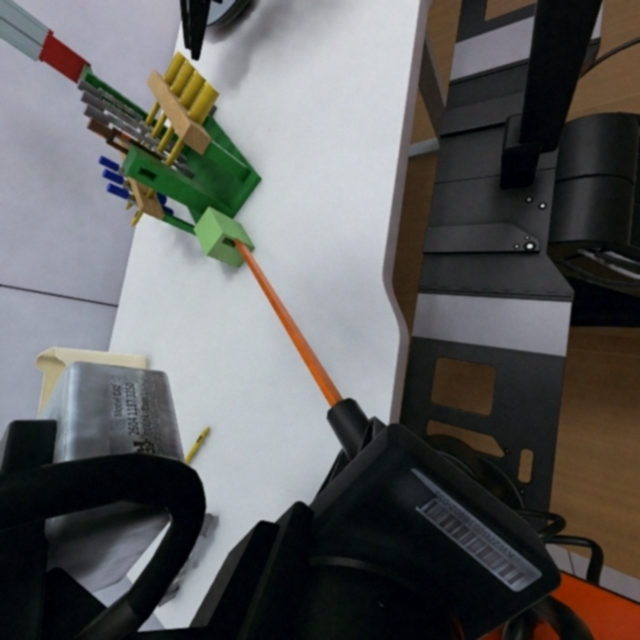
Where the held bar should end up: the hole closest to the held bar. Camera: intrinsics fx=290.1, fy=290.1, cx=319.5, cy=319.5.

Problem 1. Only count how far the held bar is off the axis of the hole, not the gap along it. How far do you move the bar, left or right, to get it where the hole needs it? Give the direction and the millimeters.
10.2 mm left
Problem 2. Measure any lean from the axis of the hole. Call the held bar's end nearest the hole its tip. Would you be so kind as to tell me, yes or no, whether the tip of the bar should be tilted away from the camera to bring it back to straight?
No
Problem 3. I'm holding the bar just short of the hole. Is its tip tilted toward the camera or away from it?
Away from the camera.
